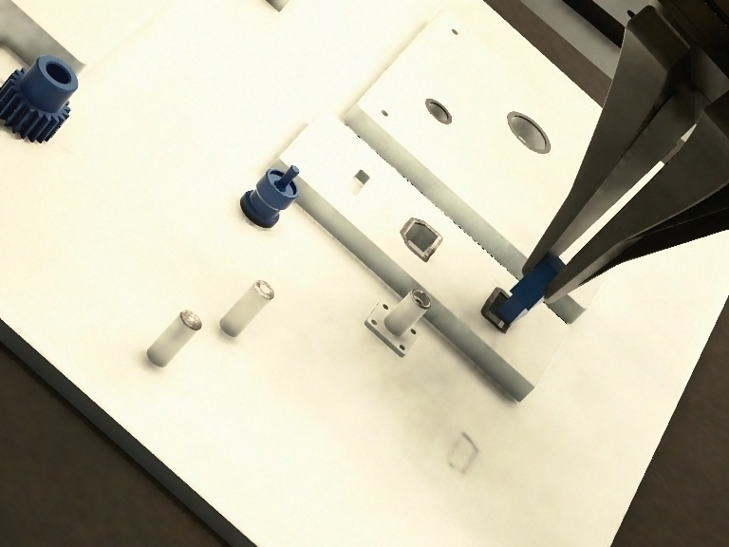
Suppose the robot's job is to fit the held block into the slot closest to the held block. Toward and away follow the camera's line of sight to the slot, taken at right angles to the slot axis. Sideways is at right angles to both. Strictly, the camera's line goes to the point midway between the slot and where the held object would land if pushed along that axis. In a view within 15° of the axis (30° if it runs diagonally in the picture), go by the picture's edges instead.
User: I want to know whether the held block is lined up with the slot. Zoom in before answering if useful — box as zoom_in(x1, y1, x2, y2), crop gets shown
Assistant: zoom_in(440, 230, 590, 380)
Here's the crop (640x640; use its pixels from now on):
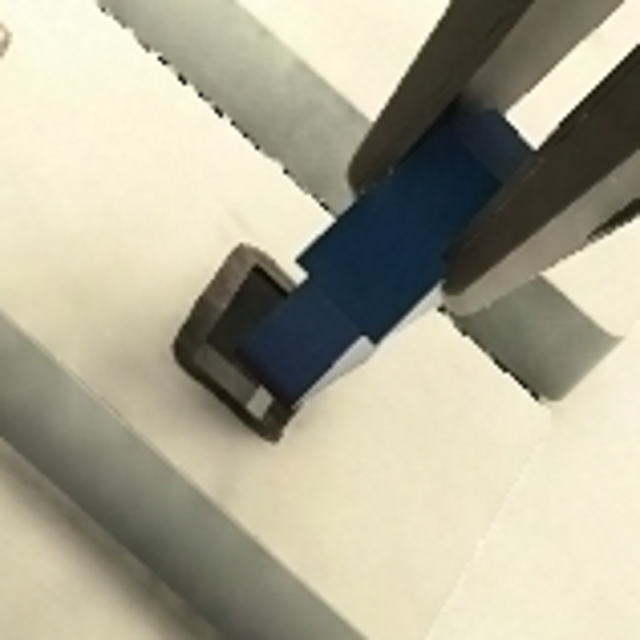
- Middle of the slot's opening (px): [257, 341]
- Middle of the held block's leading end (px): [300, 357]
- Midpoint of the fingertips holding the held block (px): [405, 250]
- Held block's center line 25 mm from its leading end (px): [499, 152]
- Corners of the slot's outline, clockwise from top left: [254, 261], [323, 323], [261, 422], [190, 359]
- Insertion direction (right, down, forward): [-0.59, 0.63, 0.51]
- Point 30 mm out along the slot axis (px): [490, 106]
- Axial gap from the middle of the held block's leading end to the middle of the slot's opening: 2 mm
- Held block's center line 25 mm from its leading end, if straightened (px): [494, 161]
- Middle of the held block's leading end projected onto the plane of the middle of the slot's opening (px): [283, 374]

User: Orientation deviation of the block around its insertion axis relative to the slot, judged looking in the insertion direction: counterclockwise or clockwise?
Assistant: clockwise

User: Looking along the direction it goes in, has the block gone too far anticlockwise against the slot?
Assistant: No

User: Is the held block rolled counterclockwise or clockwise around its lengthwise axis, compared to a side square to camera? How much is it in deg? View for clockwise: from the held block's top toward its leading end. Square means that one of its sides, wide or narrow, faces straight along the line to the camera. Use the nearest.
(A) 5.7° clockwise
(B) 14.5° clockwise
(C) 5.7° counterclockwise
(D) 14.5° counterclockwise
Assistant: A

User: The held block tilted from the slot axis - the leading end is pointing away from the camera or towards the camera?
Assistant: Towards

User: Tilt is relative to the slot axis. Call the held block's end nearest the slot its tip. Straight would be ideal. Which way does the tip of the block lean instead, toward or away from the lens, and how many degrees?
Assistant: Toward the lens, 4.1°
